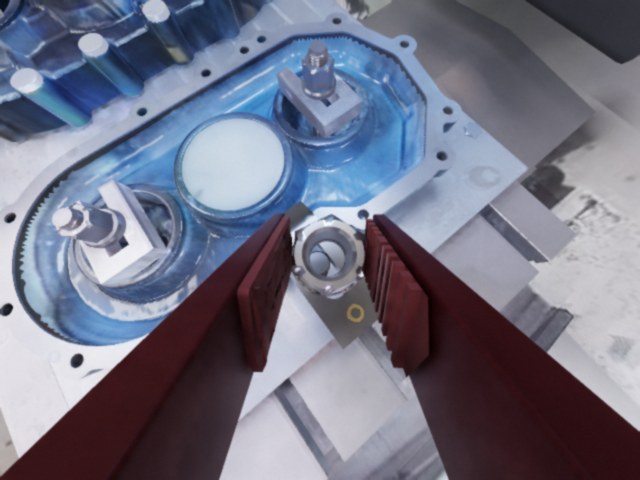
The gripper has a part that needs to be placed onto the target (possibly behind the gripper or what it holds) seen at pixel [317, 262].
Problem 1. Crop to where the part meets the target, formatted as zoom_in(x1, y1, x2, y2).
zoom_in(280, 190, 400, 310)
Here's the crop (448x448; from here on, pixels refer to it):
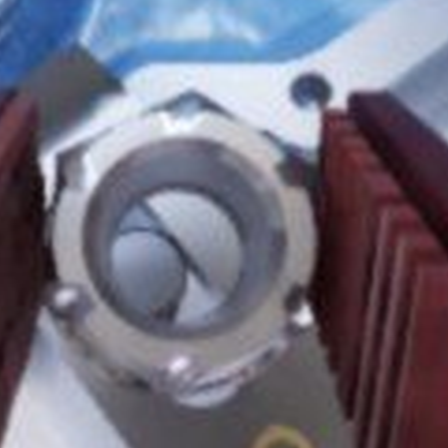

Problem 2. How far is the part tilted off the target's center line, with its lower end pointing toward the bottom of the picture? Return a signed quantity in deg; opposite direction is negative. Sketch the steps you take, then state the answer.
Lower end at [176, 256]
20 mm back along its center line: [182, 241]
If it were straight, that would be at [180, 227]
The difference has a component of 13.6 px toward the bottom of the picture
At about 10.81 px/mm, that's 13.6 / 10.81 = 1.3 mm
Its back end leans asin(1.3 / 20) = 4° that way, so its lower end points toward the top of the picture
So: -4

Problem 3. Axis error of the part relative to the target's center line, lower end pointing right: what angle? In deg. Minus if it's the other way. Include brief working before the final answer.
Lower end at [176, 256]
20 mm back along its center line: [182, 241]
If it were straight, that would be at [180, 227]
The difference has a component of 1.4 px right
At about 10.93 px/mm, that's 1.4 / 10.93 = 0.1 mm
Its back end leans asin(0.1 / 20) = 0° that way
So: 0

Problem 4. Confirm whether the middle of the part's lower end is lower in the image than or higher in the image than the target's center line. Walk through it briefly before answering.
Lower end at [176, 256], target at [140, 272]
Gap along the axis ≈ 26.7 mm
Pushed straight on, it lands at [172, 279]
Its miss has a component of 7.1 px toward the bottom of the picture
Scale that way ≈ 6.57 px/mm
Offset = 7.1 / 6.57 = 1.1 mm
So: Lower
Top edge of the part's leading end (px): [175, 123]
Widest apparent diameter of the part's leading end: 273 px
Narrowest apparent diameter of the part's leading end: 270 px
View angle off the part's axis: 4°
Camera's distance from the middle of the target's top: 11.6 cm
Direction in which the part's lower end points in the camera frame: [0.01, 0.16, 0.99]
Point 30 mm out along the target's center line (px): [133, 243]
